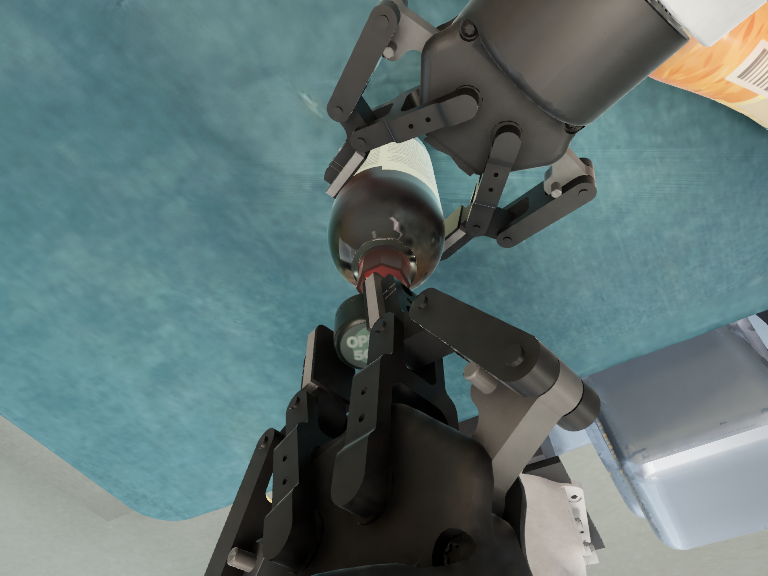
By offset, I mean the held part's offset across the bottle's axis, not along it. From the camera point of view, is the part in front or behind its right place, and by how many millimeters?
Behind, 13 mm
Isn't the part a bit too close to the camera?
No
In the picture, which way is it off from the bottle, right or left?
left
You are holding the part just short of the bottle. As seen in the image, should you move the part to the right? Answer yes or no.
Yes
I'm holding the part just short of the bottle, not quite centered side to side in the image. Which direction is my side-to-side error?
Leftward.
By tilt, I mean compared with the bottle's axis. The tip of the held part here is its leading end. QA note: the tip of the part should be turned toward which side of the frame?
Right
